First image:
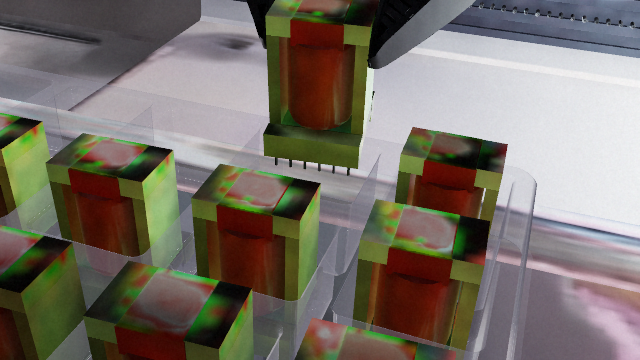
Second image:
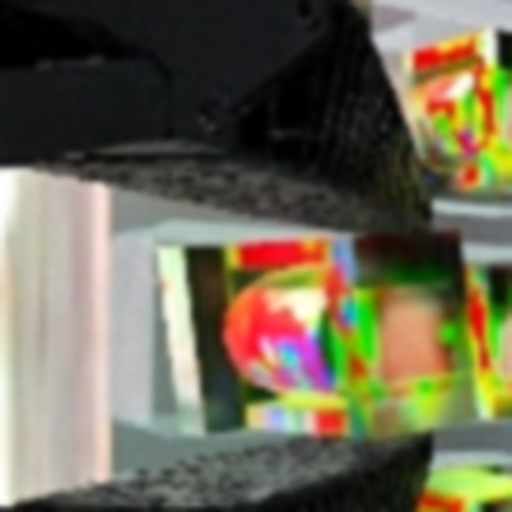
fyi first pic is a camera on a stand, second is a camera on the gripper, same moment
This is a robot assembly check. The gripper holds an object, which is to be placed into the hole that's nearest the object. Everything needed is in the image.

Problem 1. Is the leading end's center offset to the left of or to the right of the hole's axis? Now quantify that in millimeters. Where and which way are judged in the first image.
2 mm right

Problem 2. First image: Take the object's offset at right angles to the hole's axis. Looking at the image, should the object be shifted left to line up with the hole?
Yes

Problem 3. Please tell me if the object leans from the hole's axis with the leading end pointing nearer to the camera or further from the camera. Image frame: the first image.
further

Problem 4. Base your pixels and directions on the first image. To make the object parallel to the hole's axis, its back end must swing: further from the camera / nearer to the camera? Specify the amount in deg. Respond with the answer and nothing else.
6° further

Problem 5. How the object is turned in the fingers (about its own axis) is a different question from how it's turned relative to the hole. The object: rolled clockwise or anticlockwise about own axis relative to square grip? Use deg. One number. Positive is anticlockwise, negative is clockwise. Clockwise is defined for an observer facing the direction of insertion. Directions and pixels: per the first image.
7

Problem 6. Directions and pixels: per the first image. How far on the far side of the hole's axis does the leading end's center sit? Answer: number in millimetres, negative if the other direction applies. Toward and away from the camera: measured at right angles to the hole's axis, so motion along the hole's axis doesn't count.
4

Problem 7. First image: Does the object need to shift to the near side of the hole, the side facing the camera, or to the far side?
near

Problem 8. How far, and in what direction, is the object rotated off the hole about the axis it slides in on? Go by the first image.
8 degrees counterclockwise

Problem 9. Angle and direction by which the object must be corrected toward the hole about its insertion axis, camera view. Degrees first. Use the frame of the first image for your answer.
8° clockwise
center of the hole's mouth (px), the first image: (314, 163)
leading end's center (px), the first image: (321, 144)
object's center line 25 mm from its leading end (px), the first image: (322, 83)
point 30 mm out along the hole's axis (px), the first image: (317, 86)
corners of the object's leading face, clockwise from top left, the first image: (295, 116), (363, 125), (349, 175), (274, 165)
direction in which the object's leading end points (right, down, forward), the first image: [-0.02, 0.78, 0.63]
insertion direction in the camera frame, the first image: [-0.04, 0.84, 0.54]
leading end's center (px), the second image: (254, 329)
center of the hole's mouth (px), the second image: (267, 332)
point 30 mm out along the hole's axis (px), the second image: (335, 336)
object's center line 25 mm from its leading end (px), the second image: (327, 330)
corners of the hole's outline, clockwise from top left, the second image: (154, 218), (371, 235), (366, 431), (149, 441)
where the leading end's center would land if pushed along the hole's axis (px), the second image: (243, 328)
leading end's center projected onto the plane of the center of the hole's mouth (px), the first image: (320, 157)

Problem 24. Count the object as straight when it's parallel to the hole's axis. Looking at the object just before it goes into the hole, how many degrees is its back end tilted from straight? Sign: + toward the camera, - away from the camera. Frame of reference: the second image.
-6°

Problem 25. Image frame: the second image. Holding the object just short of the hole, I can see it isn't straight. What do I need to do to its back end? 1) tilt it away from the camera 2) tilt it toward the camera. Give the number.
2
